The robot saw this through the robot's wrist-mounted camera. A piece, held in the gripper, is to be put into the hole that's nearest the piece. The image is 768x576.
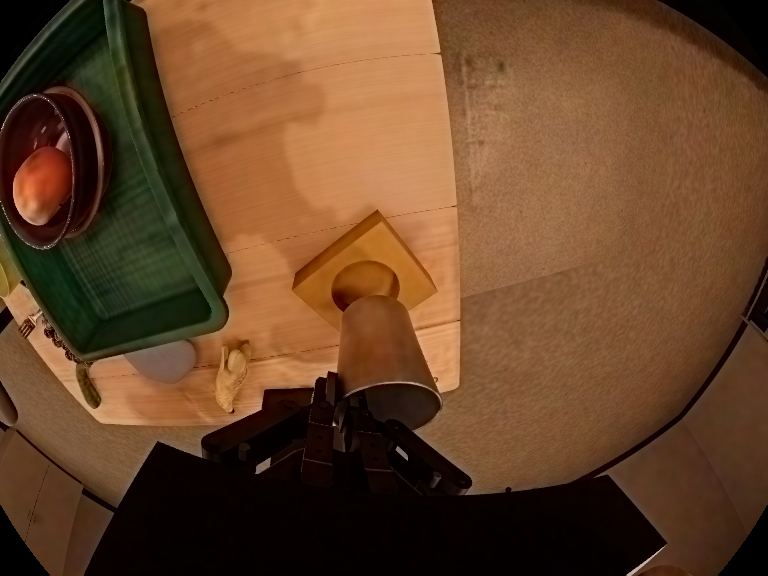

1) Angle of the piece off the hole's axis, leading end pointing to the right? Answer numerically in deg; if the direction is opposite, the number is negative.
2
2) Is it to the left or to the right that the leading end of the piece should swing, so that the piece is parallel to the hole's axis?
Left
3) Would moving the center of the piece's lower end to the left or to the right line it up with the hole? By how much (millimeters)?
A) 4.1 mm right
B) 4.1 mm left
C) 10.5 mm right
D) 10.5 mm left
B
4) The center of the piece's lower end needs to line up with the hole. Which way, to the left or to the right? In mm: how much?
4.1 mm left
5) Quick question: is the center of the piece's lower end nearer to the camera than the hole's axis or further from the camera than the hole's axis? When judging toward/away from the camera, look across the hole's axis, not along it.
Further
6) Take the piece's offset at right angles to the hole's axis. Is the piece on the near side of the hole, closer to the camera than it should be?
No
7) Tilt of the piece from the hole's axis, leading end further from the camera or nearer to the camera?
Nearer
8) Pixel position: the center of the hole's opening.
(365, 290)
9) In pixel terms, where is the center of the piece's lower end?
(374, 321)
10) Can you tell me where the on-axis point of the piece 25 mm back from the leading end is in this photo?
(377, 341)
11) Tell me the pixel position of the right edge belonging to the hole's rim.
(399, 285)
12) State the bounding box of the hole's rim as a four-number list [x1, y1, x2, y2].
[331, 260, 399, 317]
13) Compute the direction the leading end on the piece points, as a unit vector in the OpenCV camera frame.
[-0.11, -0.58, 0.81]
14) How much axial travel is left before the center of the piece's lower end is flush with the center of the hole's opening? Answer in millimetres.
36.9 mm
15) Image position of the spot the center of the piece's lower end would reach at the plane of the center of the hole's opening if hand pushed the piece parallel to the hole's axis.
(370, 297)
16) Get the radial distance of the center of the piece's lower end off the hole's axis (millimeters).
9.2
